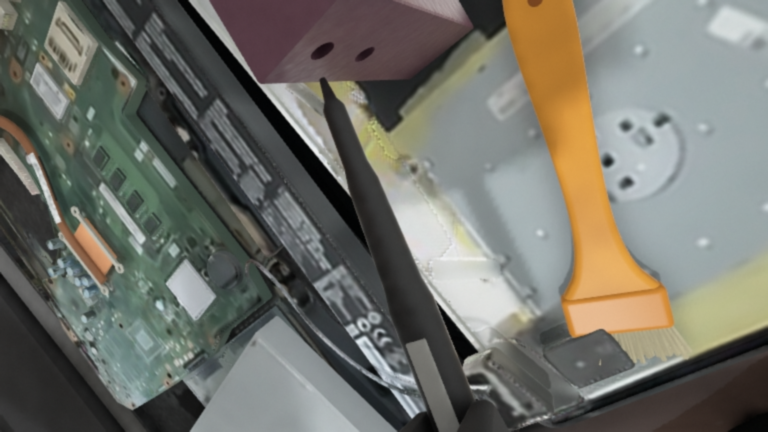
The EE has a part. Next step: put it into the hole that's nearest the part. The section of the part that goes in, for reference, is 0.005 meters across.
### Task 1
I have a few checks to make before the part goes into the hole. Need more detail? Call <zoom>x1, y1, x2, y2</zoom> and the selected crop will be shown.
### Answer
<zoom>230, 20, 430, 220</zoom>
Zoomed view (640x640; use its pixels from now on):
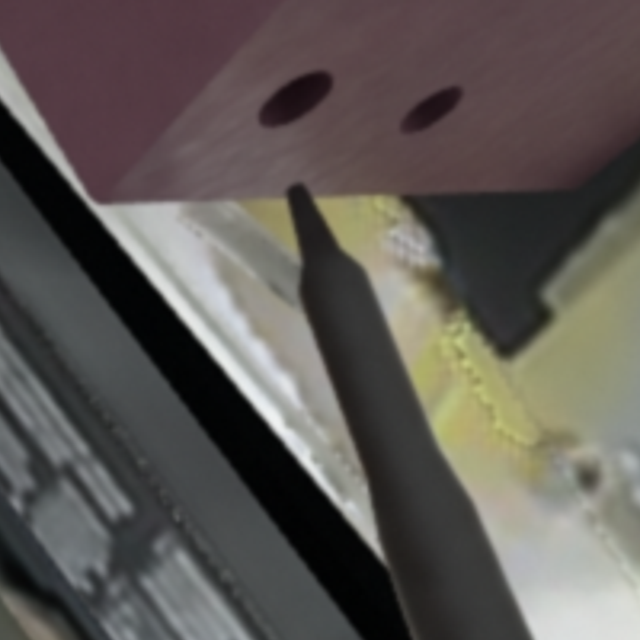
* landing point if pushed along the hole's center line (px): x=257, y=124
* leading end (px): x=295, y=189
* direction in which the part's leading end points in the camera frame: [-0.37, -0.92, 0.12]
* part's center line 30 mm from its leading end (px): x=460, y=607
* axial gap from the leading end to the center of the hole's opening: 4.9 mm

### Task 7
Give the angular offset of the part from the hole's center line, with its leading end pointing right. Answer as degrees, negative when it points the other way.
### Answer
8.6

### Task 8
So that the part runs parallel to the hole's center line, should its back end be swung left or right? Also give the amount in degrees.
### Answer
right, 8.6°
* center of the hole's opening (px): x=295, y=100
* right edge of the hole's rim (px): x=333, y=76
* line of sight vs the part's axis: 61.9°
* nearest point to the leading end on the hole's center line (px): x=334, y=164
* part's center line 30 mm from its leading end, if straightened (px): x=528, y=579
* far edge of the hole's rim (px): x=304, y=115

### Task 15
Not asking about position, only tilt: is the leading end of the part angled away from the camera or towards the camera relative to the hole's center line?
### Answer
away

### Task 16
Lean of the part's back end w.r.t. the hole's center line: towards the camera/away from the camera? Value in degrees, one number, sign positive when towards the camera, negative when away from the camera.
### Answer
9.4
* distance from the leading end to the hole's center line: 3.0 mm
